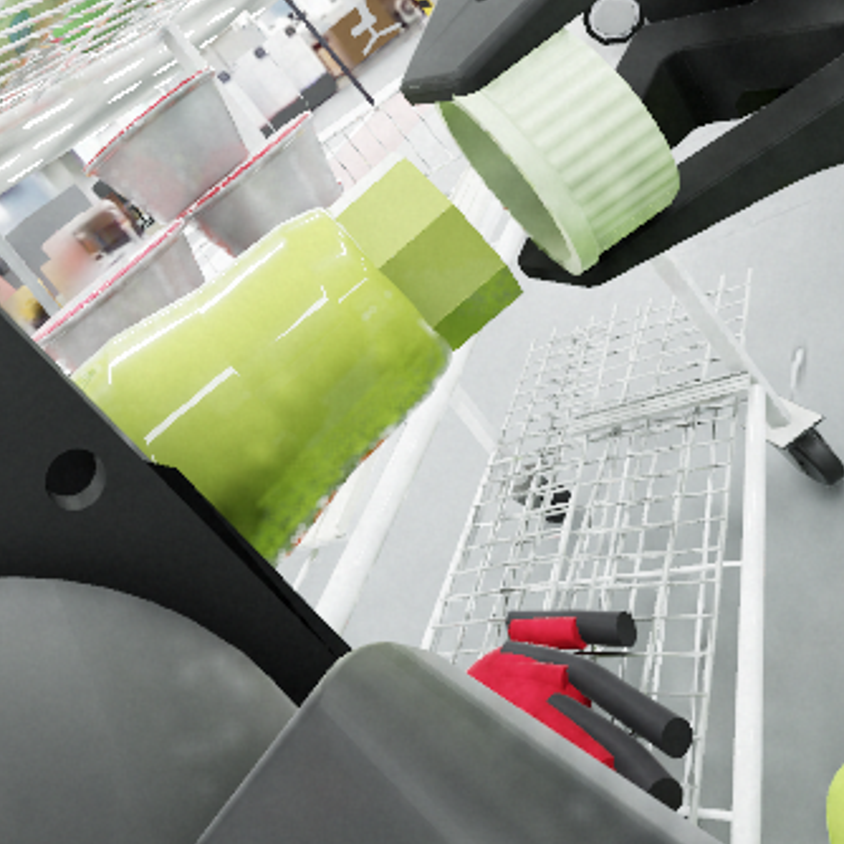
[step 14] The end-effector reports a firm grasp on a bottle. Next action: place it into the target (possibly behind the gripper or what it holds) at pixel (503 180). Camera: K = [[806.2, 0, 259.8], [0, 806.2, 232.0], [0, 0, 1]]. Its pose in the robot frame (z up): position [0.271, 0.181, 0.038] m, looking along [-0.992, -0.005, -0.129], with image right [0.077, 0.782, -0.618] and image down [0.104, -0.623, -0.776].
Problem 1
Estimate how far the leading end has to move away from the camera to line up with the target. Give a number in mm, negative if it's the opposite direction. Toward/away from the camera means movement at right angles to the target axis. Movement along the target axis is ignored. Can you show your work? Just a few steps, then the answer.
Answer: Leading end at (456, 219), target at (503, 180)
Gap along the axis ≈ 8.2 mm
Pushed straight in, it lands at (504, 183)
Its miss has a component of 1.4 px away from the camera
Scale that way ≈ 1.19 px/mm
Offset = 1.4 / 1.19 = 1.2 mm
Answer: -1.2

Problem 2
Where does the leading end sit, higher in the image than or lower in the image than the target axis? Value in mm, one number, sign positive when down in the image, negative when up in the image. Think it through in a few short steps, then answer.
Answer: Leading end at (456, 219), target at (503, 180)
Gap along the axis ≈ 8.2 mm
Pushed straight in, it lands at (504, 183)
Its miss has a component of 3.0 px down in the image
Scale that way ≈ 7.3 px/mm
Offset = 3.0 / 7.3 = 0.4 mm
Answer: +0.4

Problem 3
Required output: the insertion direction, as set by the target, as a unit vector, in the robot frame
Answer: [0.11, 0.99, 0.00]

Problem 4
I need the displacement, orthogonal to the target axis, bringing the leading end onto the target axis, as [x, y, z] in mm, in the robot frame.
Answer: [1.0, -0.1, 0.7]

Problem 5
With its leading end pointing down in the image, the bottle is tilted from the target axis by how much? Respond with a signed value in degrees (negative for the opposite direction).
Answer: -4

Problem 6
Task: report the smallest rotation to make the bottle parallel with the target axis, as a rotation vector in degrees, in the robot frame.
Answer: [-4, 0, -1]

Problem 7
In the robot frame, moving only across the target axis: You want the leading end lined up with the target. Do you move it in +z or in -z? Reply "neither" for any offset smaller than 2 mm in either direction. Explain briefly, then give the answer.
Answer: Move down in the image ≈ -0.4 mm, along [0.26, -0.03, -0.97]
Move away from the camera ≈ -1.2 mm, along [-0.96, 0.10, -0.26]
z: -0.4 × -0.97 + -1.2 × -0.26 = 0.7 mm
Answer: neither

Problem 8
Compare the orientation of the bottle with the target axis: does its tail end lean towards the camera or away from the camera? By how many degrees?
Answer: 0°

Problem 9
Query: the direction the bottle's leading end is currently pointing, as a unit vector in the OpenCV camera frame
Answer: [0.74, -0.67, -0.10]

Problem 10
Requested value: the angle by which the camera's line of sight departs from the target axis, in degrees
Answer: 81°

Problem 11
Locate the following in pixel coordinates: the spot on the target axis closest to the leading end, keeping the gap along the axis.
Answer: (454, 216)

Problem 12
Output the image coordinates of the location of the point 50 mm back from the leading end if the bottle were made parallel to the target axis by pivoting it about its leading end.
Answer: (179, 427)

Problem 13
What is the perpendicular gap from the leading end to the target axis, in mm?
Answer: 1.3 mm
